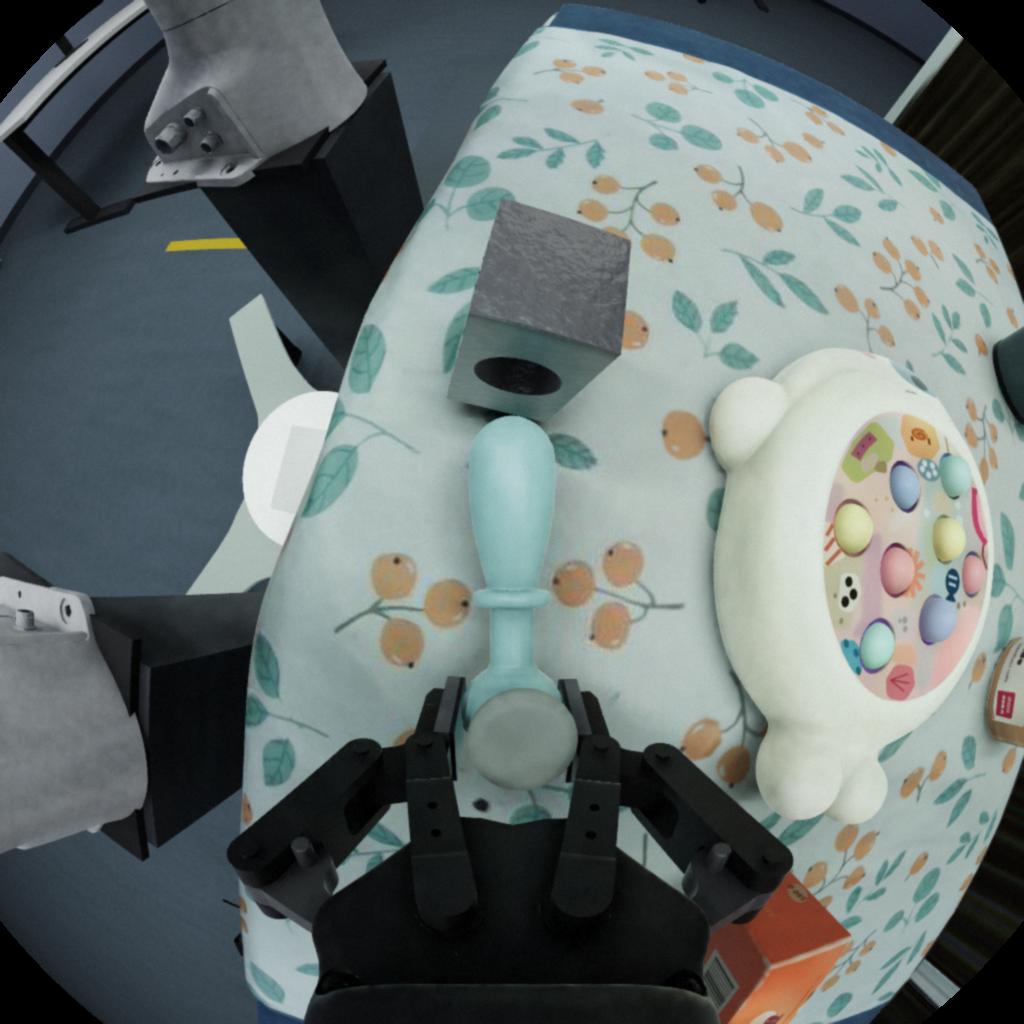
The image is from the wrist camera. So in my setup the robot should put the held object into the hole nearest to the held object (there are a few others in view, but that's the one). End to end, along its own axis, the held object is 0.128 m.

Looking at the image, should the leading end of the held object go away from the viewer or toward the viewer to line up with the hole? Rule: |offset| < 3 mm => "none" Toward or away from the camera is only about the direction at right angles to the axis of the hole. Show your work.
Leading end at (512, 417), hole at (517, 377)
Gap along the axis ≈ 13.1 mm
Pushed straight in, it lands at (518, 386)
Its miss has a component of 9.1 px away from the viewer
Scale that way ≈ 1.05 px/mm
Offset = 9.1 / 1.05 = 8.7 mm
Answer: Toward
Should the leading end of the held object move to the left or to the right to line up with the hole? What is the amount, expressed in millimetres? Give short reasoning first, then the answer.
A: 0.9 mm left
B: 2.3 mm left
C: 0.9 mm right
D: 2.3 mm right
Leading end at (512, 417), hole at (517, 377)
Gap along the axis ≈ 13.1 mm
Pushed straight in, it lands at (518, 386)
Its miss has a component of 2.4 px to the right
Scale that way ≈ 2.64 px/mm
Offset = 2.4 / 2.64 = 0.9 mm
Answer: A
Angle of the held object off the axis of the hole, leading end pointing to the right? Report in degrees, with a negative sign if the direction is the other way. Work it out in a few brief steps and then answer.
Leading end at (512, 417)
50 mm back along its center line: (511, 550)
If it were straight, that would be at (487, 548)
The difference has a component of 24.1 px to the right
At about 2.77 px/mm, that's 24.1 / 2.77 = 8.7 mm
Its rear end leans asin(8.7 / 50) = 10° that way, so its leading end points to the left
Answer: -10
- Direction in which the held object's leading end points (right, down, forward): [0.01, -0.99, 0.13]
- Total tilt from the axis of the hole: 10 degrees
